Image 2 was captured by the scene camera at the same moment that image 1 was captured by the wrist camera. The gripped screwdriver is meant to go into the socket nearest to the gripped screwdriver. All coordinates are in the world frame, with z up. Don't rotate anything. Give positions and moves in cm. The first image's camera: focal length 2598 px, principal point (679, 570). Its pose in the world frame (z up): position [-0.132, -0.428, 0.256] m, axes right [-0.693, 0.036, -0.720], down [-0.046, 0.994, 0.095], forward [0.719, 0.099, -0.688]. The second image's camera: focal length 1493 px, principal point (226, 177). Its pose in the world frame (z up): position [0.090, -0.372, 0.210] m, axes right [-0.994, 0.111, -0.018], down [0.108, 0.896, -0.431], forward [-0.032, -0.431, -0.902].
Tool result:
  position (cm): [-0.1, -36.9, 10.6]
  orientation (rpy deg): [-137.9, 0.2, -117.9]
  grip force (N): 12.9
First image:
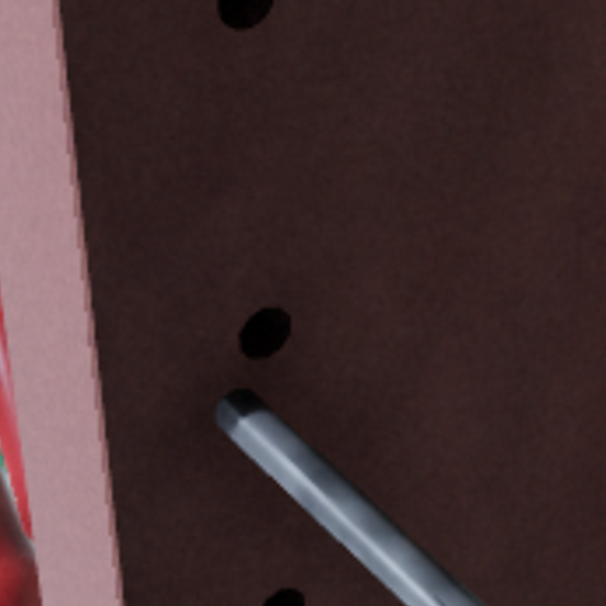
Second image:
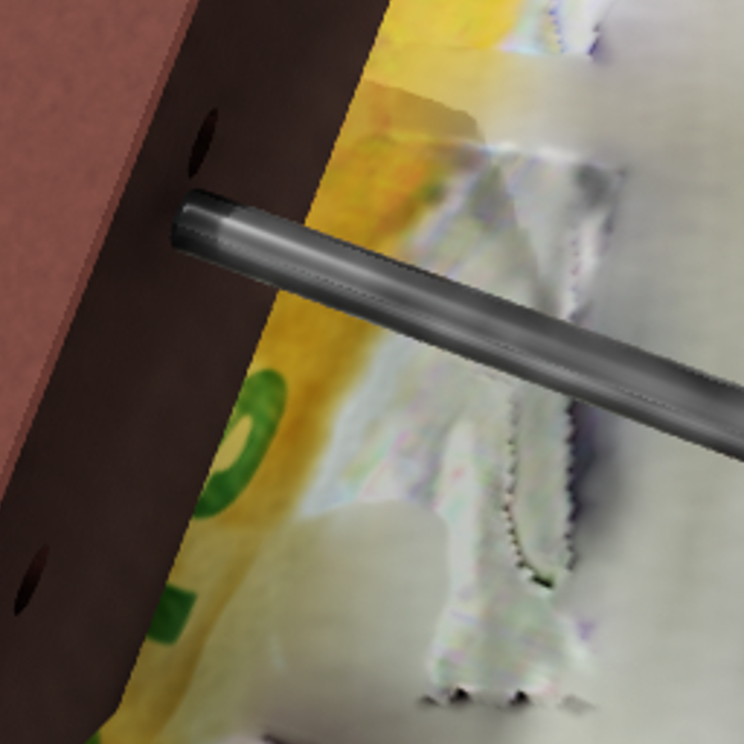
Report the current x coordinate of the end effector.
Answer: -0.1 cm

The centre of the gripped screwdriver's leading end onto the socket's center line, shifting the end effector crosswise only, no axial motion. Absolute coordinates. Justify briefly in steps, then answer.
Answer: Now at [-0.1, -36.9, 10.6]
Move by [-0.4, -0.7, -0.3]
x: -0.1 - 0.4 = -0.5
y: -36.9 - 0.7 = -37.6
z: 10.6 - 0.3 = 10.3
So: [-0.5, -37.6, 10.3]
